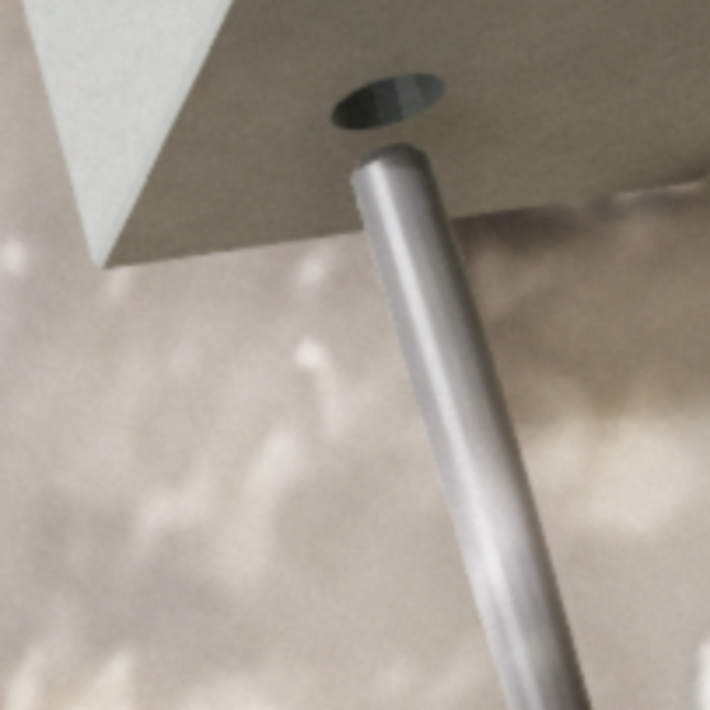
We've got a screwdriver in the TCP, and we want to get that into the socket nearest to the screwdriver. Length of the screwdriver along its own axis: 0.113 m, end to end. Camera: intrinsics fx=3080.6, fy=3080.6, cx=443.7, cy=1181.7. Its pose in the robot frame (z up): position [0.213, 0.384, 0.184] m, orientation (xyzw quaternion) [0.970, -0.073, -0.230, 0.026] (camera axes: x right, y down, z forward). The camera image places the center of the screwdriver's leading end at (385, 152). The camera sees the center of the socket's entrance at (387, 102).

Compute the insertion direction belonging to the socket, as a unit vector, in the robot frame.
[-0.12, 0.99, 0.00]
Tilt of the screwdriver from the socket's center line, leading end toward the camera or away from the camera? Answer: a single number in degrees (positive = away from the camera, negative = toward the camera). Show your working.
If it were straight, the screwdriver would be seen about 70° from end-on
It's seen about 74° from end-on
Its rear end leans 74 - 70 = 4° away from the camera, so its leading end points toward the camera
Answer: -4
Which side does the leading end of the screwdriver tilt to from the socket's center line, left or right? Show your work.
Leading end at (385, 152)
20 mm back along its center line: (495, 511)
If it were straight, that would be at (482, 509)
The difference has a component of 12.5 px right
At about 18.72 px/mm, that's 12.5 / 18.72 = 0.7 mm
Its rear end leans asin(0.7 / 20) = 2° that way, so its leading end points left
Answer: Left
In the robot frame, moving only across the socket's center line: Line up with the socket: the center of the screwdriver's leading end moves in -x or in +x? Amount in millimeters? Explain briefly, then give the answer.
Move right ≈ 0.8 mm, along [0.92, 0.11, -0.38]
Move away from the camera ≈ 0.3 mm, along [-0.38, -0.05, -0.92]
x: 0.8 × 0.92 + 0.3 × -0.38 = 0.6 mm
Answer: 0.6 mm +x
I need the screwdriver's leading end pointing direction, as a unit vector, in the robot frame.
[-0.12, 0.99, 0.08]
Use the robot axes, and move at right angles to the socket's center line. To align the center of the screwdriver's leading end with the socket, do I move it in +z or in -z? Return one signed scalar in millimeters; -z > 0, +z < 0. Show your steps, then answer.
Move right ≈ 0.8 mm, along [0.92, 0.11, -0.38]
Move away from the camera ≈ 0.3 mm, along [-0.38, -0.05, -0.92]
z: 0.8 × -0.38 + 0.3 × -0.92 = -0.6 mm
Answer: 0.6
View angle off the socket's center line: 69°
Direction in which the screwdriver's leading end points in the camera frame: [-0.30, -0.95, -0.03]
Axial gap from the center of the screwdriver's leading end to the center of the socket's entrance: 2.7 mm
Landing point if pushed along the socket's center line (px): (372, 104)
